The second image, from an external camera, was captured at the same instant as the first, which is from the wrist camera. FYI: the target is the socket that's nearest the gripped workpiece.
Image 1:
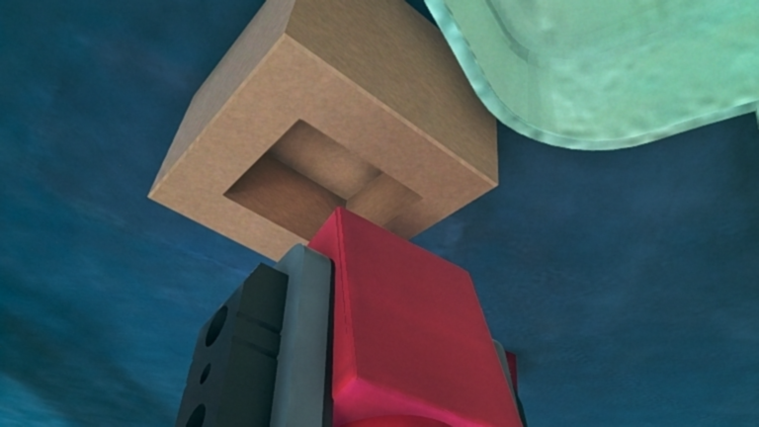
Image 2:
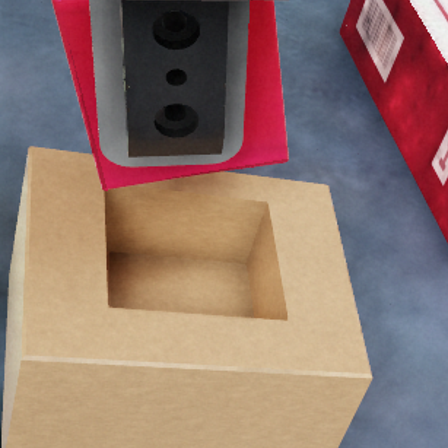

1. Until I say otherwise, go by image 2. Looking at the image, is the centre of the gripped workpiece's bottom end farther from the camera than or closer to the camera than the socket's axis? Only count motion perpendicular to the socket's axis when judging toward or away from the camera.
farther

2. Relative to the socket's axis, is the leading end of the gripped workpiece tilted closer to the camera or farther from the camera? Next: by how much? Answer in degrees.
farther, 5°

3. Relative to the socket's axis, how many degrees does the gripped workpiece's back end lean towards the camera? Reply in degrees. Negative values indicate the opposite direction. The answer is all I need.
5

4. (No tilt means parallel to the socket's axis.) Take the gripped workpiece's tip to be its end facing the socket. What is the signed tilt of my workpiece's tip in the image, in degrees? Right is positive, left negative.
19°

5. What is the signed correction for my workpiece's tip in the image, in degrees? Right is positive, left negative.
-19°

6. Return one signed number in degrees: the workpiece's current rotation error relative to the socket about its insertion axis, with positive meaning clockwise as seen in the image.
-3

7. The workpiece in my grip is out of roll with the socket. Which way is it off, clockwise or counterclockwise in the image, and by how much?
Counterclockwise, by 3°.

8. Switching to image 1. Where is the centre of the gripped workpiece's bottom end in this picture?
[359, 293]

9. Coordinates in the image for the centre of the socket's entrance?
[320, 196]

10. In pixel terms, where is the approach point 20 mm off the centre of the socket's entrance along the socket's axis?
[304, 271]

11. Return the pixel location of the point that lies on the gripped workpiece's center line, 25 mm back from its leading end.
[373, 399]

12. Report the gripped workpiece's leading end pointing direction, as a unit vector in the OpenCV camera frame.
[-0.11, -0.59, 0.80]

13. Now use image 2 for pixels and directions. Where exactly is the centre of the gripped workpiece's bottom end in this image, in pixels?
[186, 119]

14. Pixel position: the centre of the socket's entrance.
[194, 250]

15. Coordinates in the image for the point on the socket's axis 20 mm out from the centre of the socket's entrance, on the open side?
[218, 172]

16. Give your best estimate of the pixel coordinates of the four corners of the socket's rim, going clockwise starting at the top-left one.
[103, 182], [268, 202], [288, 320], [107, 307]

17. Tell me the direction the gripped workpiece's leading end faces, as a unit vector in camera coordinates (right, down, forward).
[-0.05, 0.67, 0.74]

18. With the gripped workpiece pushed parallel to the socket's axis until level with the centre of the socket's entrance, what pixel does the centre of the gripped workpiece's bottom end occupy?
[162, 209]

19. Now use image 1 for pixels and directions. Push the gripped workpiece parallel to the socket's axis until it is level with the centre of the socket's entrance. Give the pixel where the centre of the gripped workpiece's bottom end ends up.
[372, 207]

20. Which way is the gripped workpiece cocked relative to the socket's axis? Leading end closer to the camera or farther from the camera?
farther

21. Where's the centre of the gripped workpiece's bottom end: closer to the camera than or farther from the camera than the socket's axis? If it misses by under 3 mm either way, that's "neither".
neither
